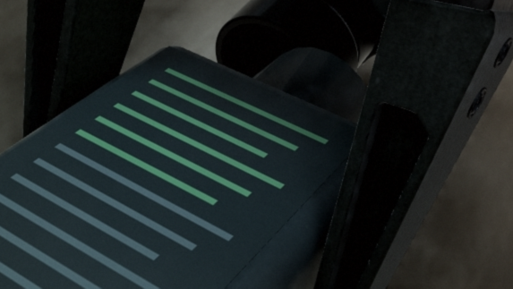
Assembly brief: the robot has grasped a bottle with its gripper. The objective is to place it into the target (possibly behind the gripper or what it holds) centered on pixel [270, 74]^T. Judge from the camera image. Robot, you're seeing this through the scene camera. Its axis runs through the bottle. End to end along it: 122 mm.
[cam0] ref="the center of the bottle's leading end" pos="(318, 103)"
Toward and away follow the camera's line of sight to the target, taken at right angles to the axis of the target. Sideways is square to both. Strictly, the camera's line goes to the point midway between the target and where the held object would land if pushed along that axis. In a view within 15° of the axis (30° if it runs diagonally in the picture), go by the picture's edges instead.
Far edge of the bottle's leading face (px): (288, 134)
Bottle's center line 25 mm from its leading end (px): (265, 152)
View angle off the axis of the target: 51°
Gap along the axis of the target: 0.0052 m
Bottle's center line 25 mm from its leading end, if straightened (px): (266, 166)
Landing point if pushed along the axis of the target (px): (329, 90)

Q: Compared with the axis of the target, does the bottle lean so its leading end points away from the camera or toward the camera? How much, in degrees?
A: 8° away

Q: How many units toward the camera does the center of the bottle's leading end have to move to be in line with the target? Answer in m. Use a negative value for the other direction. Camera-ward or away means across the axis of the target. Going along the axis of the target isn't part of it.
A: -0.0103

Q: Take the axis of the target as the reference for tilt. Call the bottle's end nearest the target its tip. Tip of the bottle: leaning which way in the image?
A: Right

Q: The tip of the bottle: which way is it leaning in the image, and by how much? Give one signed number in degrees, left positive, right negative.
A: -6°
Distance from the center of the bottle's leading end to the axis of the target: 0.0175 m
